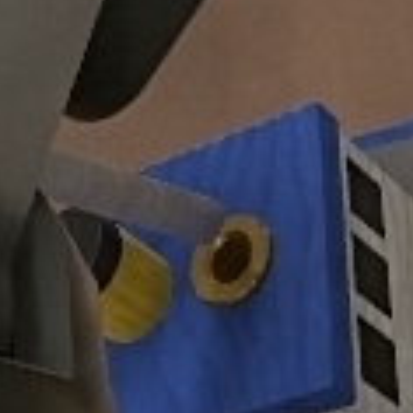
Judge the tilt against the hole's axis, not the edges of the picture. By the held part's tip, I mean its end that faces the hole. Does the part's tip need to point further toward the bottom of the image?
Yes
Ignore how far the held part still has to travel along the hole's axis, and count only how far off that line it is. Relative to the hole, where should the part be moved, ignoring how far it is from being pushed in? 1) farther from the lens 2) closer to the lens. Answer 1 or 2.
1
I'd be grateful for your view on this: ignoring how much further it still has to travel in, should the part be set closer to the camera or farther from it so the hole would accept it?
farther
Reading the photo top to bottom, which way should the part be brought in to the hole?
Toward the bottom
